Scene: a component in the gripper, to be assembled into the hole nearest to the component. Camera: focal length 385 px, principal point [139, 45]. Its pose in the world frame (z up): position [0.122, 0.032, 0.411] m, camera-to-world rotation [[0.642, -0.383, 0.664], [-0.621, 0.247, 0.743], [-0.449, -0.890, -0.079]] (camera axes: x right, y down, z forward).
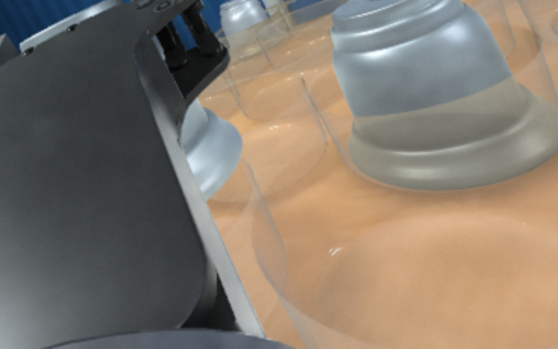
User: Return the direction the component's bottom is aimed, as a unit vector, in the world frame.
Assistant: [0.00, 0.01, -1.00]
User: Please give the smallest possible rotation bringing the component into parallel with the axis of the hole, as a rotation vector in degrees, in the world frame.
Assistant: [0, 0, 0]
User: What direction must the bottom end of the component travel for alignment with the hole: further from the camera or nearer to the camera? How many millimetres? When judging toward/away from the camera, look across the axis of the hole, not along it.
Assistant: 7.5 mm further
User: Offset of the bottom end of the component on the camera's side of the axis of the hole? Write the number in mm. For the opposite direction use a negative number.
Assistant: 7.5
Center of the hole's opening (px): [154, 207]
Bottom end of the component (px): [150, 178]
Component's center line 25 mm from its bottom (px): [126, 131]
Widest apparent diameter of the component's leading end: 206 px
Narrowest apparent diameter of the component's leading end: 85 px
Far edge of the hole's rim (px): [138, 172]
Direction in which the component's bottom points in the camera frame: [0.45, 0.89, 0.09]
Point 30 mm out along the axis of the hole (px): [126, 153]
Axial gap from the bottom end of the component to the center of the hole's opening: 16.7 mm
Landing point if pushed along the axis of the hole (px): [166, 208]
